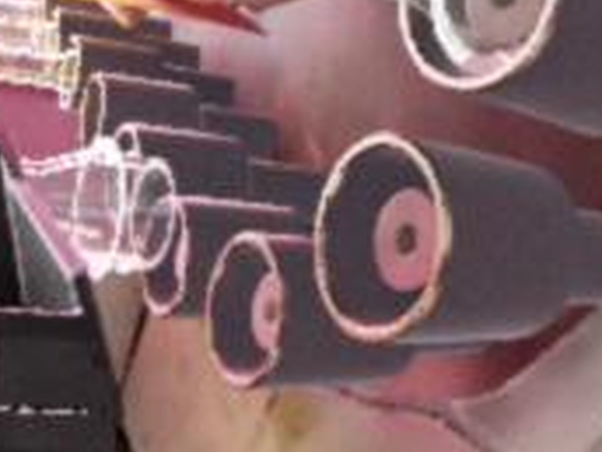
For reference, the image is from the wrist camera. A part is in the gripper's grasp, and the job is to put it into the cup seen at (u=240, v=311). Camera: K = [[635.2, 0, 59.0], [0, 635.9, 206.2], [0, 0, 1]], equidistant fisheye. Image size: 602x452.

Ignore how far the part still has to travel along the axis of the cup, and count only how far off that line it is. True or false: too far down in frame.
False
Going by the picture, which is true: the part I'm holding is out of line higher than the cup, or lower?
higher
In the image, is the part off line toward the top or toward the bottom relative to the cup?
Toward the top
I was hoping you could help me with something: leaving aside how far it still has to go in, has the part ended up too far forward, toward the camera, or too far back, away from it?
forward
